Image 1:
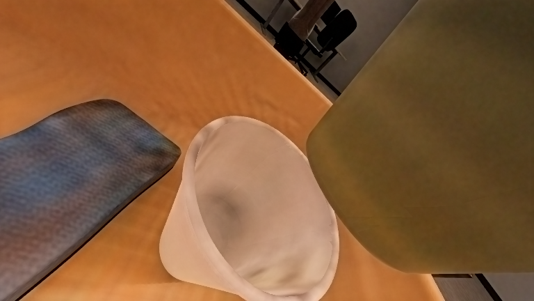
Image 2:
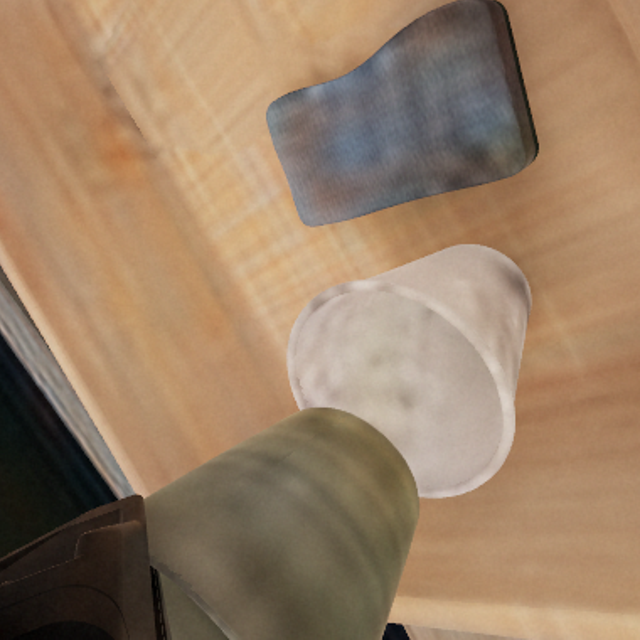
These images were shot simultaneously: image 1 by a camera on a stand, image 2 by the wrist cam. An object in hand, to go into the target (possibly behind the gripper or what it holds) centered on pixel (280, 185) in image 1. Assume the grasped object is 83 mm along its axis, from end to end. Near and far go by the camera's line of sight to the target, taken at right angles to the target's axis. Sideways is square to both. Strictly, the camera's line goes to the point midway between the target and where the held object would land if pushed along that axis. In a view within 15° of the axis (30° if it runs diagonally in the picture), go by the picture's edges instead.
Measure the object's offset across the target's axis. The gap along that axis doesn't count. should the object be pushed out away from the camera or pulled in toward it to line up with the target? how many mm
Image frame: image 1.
pulled in toward the camera, 3.8 mm

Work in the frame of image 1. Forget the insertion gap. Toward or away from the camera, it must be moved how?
Toward the camera

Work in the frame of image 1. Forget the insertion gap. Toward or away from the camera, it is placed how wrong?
Too far away from the camera

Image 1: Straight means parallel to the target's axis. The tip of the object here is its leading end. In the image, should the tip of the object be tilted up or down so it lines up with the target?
up

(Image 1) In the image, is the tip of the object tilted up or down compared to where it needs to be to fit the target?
down

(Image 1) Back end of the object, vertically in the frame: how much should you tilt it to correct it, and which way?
3°, down

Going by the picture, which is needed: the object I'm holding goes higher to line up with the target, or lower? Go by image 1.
higher

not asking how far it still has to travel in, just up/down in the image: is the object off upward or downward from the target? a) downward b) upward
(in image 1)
a
